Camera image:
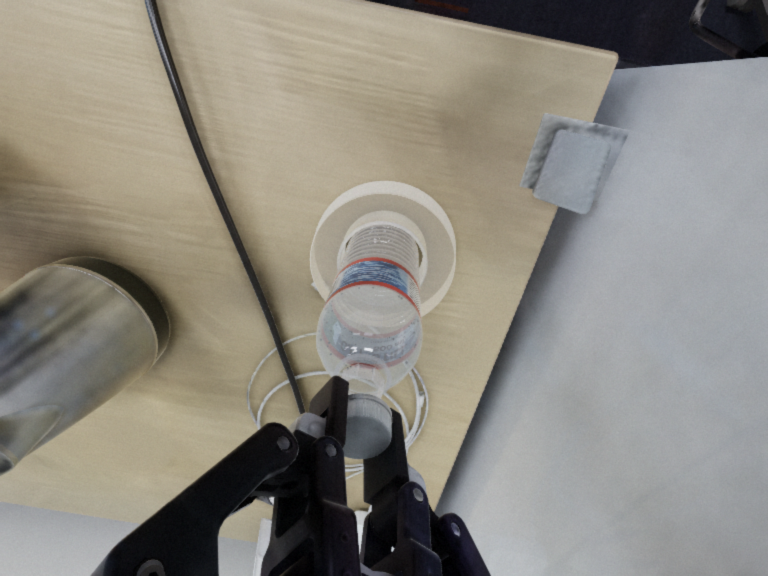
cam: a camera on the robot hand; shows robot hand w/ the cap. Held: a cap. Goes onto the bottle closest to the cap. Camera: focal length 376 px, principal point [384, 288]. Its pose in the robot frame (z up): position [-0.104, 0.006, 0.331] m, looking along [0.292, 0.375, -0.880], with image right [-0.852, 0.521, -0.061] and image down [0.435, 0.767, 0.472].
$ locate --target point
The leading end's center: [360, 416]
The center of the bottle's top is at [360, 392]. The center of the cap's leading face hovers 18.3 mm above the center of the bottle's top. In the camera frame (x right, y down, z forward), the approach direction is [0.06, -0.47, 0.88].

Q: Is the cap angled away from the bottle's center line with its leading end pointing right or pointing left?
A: Left

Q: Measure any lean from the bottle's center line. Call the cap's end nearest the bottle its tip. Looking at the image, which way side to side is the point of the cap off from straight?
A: Left

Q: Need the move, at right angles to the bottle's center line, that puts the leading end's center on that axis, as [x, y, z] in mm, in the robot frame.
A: [3.6, 1.5, 0.0]

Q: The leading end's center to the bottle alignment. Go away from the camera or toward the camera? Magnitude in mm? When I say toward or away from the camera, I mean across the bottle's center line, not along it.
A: Away, 3.4 mm

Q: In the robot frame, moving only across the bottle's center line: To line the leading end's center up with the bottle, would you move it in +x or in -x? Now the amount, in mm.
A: +x, 3.6 mm

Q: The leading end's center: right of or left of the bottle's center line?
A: Right

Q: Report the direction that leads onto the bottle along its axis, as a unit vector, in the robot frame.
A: [0.00, 0.00, -1.00]
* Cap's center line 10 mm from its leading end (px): [359, 434]
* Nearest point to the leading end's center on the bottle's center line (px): [355, 421]
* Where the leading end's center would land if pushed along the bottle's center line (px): [364, 388]
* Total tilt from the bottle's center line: 5°
